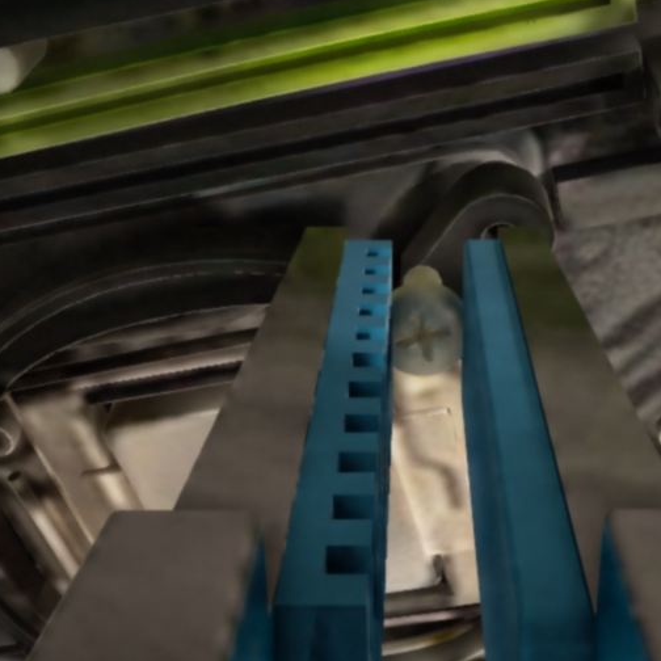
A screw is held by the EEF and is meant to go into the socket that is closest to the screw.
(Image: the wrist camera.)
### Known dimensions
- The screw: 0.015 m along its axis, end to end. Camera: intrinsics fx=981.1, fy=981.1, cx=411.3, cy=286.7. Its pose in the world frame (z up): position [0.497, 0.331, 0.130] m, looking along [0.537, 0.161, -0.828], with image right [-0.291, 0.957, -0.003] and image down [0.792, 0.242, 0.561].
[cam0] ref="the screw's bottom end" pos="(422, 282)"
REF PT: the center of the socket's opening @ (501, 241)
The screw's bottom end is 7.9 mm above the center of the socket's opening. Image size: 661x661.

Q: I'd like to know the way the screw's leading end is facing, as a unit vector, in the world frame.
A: [0.26, 0.08, -0.96]
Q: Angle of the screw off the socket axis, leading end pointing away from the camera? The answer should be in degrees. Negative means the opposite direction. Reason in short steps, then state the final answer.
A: If it were straight, the screw would be seen about 34° from end-on
It's seen about 18° from end-on
Its back end leans 34 - 18 = 16° nearer to the camera, so its leading end points further from the camera
So: 16
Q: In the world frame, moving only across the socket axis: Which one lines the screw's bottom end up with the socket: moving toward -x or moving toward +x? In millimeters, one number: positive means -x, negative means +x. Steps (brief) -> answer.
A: Move to the right ≈ 8.6 mm, along [-0.38, 0.93, 0.00]
Move further from the camera ≈ 0.7 mm, along [0.93, 0.38, 0.00]
x: 8.6 × -0.38 + 0.7 × 0.93 = -2.6 mm
So: 2.6
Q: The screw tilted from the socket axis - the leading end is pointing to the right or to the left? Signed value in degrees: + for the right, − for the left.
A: -1
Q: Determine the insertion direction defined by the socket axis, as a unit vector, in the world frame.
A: [0.00, 0.00, -1.00]
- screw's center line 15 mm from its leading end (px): (422, 336)
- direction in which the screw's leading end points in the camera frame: [0.01, -0.32, 0.95]
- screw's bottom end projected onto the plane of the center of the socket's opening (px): (421, 242)
